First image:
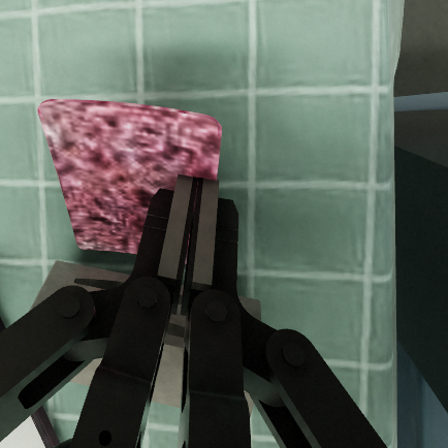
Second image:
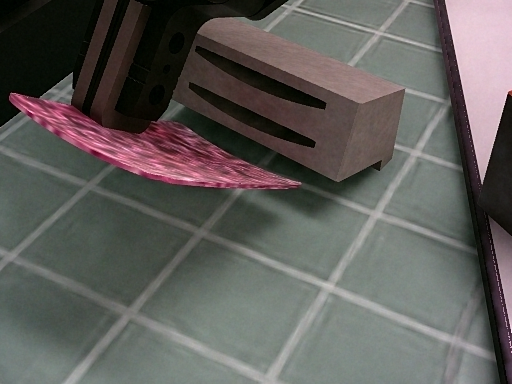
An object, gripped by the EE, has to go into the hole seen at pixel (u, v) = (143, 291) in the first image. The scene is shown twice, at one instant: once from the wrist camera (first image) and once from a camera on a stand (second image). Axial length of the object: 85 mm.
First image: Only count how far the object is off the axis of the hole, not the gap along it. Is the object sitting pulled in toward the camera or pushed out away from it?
Pushed out away from the camera, 13 mm.
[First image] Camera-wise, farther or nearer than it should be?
Farther
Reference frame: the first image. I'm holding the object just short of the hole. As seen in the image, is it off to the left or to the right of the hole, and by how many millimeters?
To the left, 2 mm
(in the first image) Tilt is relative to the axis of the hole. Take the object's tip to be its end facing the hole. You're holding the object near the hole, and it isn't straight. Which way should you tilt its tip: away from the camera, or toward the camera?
toward
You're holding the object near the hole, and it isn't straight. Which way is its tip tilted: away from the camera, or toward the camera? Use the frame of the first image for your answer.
away
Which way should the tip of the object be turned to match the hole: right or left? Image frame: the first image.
Left
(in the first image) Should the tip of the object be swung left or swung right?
It should be swung left.
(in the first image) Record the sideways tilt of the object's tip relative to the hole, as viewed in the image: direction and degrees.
Right, 5°
